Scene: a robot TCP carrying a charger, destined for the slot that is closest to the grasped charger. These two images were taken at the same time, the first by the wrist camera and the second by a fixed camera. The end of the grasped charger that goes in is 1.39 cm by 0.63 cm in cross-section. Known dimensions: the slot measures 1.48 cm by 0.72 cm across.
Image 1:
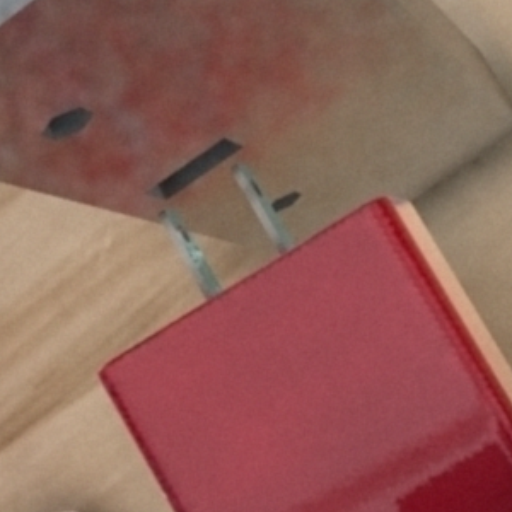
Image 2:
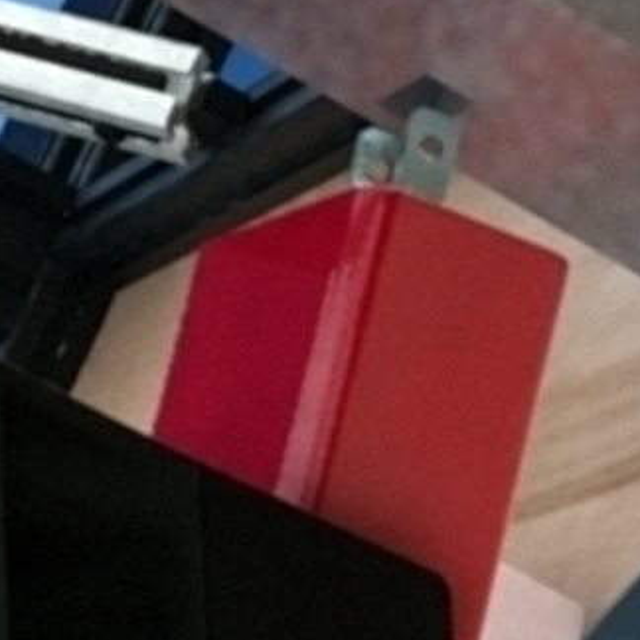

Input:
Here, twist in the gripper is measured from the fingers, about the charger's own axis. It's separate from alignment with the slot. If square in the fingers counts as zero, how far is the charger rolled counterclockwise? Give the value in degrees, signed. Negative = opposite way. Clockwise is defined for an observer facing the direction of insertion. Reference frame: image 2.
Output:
-1.8
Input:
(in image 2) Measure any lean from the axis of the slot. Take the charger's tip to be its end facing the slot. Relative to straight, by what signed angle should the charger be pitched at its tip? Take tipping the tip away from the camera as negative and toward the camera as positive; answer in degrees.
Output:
-3.8°
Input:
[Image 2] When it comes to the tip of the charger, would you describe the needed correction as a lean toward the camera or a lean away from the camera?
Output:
Away
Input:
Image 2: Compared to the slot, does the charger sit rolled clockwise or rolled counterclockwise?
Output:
Clockwise
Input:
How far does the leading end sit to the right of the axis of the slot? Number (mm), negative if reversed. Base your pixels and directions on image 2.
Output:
-0.5
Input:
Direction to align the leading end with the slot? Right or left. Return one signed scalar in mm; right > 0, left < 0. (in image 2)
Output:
+0.5
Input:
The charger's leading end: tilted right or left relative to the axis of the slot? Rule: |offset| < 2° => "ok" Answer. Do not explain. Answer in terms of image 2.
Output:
Left
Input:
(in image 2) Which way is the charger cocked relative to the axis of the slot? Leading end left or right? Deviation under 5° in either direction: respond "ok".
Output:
Left
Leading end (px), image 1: (201, 187)
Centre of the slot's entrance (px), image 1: (194, 170)
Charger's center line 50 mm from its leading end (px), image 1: (377, 489)
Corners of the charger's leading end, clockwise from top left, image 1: (155, 212), (235, 161), (247, 164), (169, 213)
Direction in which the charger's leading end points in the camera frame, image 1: [-0.50, -0.86, 0.12]
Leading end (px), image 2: (411, 124)
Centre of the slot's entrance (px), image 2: (425, 103)
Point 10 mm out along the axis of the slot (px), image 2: (393, 176)
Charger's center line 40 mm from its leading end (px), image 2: (329, 448)
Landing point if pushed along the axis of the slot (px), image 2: (422, 101)
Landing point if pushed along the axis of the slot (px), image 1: (192, 170)
